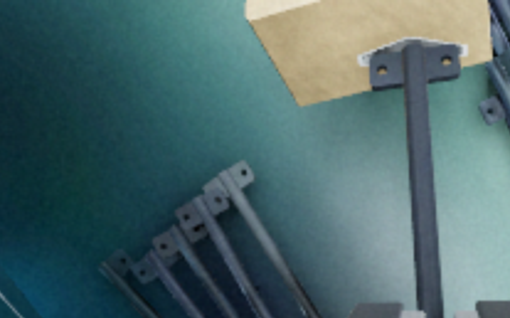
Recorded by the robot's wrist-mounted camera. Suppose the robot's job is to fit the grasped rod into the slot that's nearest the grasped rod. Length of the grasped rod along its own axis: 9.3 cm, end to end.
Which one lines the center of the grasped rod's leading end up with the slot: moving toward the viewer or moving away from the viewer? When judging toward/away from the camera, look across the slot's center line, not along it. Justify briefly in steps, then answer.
Leading end at (412, 50), slot at (411, 53)
Gap along the axis ≈ 3.6 mm
Pushed straight in, it lands at (411, 35)
Its miss has a component of 17.0 px toward the viewer
Scale that way ≈ 4.75 px/mm
Offset = 17.0 / 4.75 = 3.6 mm
So: Away
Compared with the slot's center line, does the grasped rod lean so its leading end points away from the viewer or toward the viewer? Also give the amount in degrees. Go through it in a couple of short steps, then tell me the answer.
If it were straight, the grasped rod would be seen about 40° from end-on
It's seen about 42° from end-on
Its back end leans 42 - 40 = 2° away from the viewer, so its leading end points toward the viewer
So: Toward, 2°
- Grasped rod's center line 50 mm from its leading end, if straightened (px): (428, 282)
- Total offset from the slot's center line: 3.6 mm
